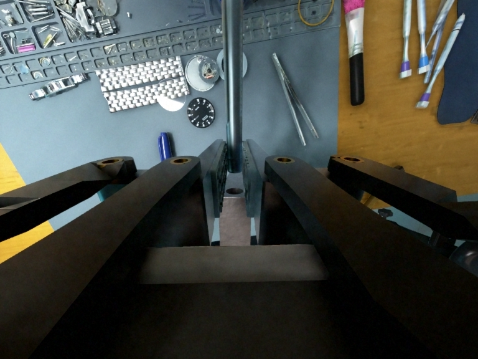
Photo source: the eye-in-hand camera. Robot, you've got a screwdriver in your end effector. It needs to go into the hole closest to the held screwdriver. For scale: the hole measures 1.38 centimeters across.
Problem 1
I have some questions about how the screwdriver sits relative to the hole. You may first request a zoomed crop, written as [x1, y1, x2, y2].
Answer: [170, 100, 280, 210]
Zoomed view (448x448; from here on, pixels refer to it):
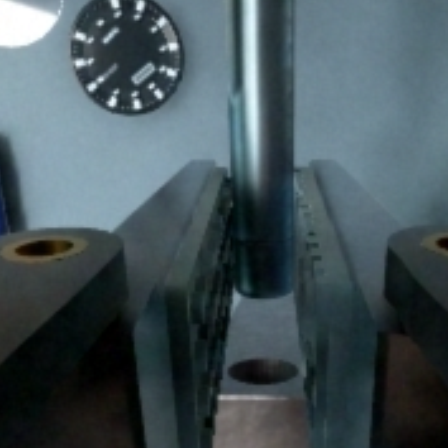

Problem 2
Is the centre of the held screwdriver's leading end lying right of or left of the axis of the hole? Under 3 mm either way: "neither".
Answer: neither

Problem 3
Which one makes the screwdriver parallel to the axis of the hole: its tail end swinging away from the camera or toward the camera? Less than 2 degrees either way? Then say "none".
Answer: away

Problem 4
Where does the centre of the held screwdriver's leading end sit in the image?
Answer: [264, 289]

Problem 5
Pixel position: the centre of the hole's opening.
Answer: [262, 370]

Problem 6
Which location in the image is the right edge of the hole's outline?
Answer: [298, 370]

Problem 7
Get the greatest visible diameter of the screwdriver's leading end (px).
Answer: 59

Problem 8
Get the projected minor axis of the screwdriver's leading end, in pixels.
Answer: 21

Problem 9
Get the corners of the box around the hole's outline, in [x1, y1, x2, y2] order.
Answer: [227, 358, 298, 384]

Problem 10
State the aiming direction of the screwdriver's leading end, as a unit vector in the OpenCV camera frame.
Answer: [0.00, 0.91, 0.41]

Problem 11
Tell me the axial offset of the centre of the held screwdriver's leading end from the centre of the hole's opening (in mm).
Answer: 16.3

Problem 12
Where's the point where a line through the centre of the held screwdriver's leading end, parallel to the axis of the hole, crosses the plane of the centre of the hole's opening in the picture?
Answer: [265, 370]

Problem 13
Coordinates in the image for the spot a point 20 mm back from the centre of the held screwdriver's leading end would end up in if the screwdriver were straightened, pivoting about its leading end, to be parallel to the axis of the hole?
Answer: [263, 178]

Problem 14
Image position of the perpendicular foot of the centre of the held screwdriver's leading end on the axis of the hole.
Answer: [262, 289]
